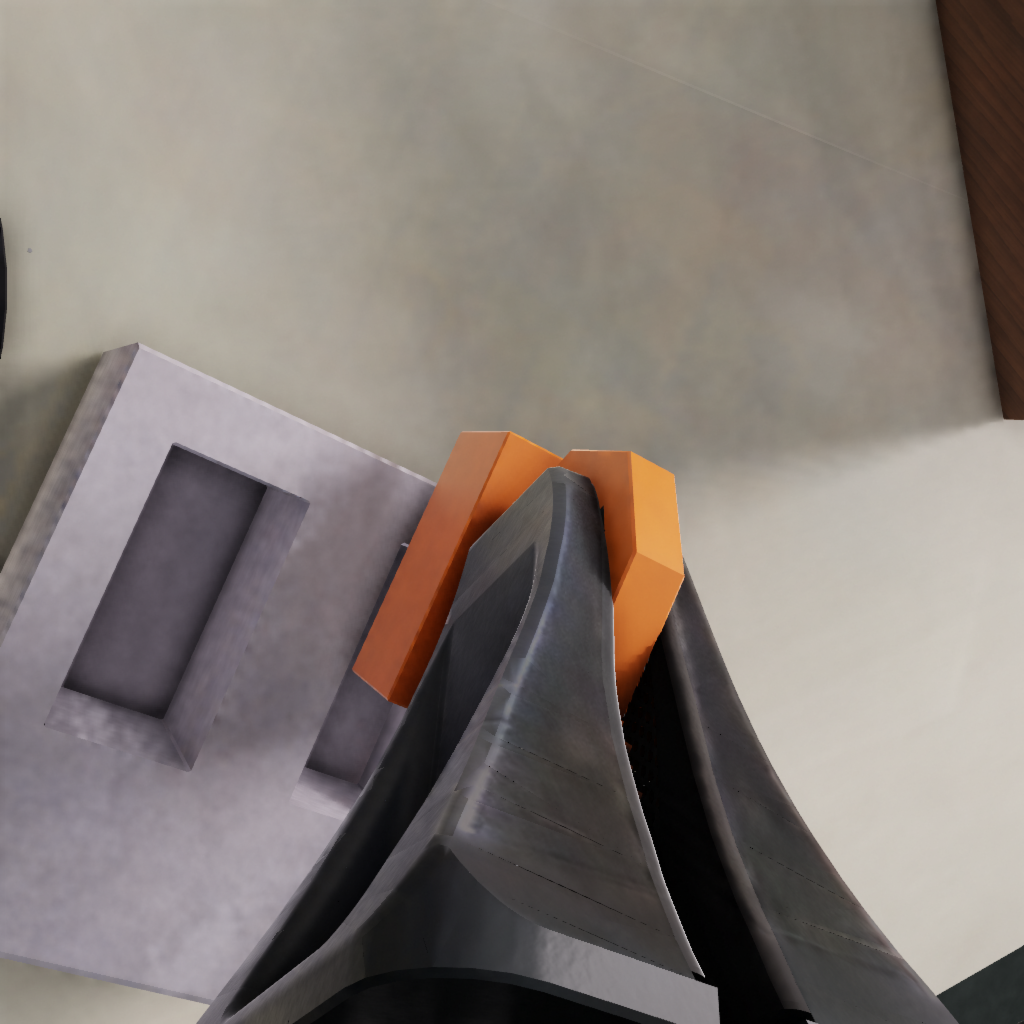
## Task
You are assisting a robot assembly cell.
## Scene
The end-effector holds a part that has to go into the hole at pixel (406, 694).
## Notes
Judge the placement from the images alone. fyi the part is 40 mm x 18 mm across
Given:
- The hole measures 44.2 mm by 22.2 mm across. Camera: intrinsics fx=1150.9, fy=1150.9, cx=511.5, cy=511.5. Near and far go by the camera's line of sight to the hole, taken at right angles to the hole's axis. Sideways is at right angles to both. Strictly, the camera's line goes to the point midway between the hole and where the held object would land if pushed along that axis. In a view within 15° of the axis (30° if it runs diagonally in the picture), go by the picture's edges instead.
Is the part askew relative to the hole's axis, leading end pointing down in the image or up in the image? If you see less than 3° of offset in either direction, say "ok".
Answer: ok

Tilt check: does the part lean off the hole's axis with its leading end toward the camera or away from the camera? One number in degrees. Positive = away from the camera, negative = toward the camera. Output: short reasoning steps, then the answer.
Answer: Leading end at [457, 572]
50 mm back along its center line: [594, 621]
If it were straight, that would be at [617, 636]
The difference has a component of 27.1 px toward the camera
At about 7.53 px/mm, that's 27.1 / 7.53 = 3.6 mm
Its back end leans asin(3.6 / 50) = 4° that way, so its leading end points away from the camera
Answer: 4

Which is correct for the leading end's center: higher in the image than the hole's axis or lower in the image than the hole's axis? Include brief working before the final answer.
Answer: Leading end at [457, 572], hole at [406, 694]
Gap along the axis ≈ 7.8 mm
Pushed straight in, it lands at [439, 565]
Its miss has a component of 128.2 px up in the image
Scale that way ≈ 6.27 px/mm
Offset = 128.2 / 6.27 = 20.4 mm
Answer: higher

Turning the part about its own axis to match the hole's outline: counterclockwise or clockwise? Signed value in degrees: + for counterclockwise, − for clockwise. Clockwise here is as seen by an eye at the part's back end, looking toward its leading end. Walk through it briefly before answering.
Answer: Across its leading end, its midline runs from [403, 692] to [510, 455]
Matched to the hole, that would run from [405, 693] to [507, 454]
So it's rolled about 1° clockwise
Answer: 1
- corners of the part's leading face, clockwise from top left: [460, 430], [557, 480], [453, 712], [350, 670]
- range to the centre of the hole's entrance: 18.8 cm
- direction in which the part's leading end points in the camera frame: [-0.36, -0.06, 0.93]
